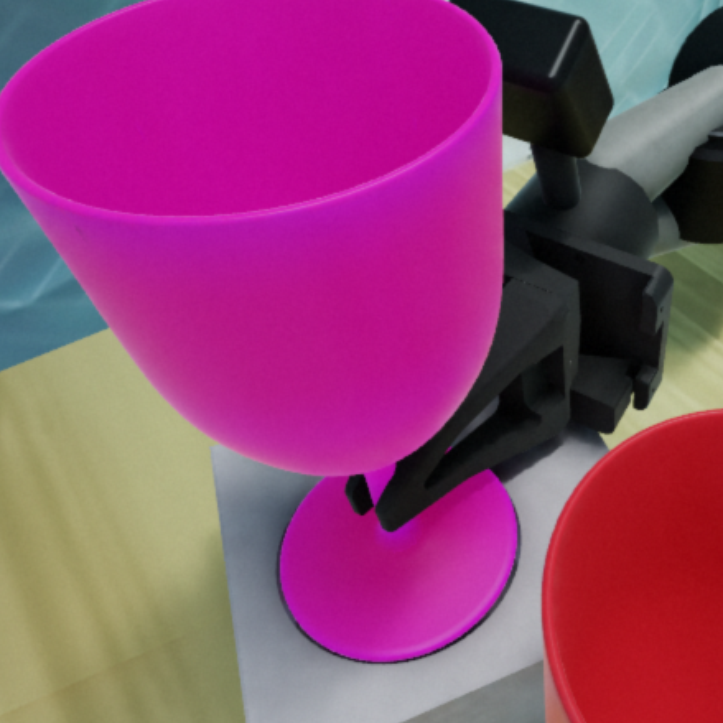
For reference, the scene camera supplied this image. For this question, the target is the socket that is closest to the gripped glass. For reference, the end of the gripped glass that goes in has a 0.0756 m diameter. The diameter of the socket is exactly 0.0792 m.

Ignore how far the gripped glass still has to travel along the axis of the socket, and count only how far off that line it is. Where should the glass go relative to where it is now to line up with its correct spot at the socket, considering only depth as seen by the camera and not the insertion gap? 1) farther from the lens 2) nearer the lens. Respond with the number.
1
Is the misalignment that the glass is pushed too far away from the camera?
No
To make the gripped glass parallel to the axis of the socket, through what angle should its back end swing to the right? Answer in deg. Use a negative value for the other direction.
3
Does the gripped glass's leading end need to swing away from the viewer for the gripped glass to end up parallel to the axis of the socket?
no
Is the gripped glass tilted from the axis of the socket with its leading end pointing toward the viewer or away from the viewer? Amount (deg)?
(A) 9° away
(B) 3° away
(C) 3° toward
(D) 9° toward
B
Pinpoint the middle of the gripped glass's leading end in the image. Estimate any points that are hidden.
[401, 542]
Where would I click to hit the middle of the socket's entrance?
[401, 542]
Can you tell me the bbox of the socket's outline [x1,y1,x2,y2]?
[276, 446, 520, 664]
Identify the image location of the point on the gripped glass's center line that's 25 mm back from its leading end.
[390, 502]
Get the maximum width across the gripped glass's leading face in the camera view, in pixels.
245
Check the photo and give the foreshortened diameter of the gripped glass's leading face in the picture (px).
206
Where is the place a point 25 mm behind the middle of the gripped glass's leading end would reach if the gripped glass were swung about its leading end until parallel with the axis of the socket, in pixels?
[393, 497]
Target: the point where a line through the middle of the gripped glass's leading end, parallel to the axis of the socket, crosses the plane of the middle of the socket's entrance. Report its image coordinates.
[402, 546]
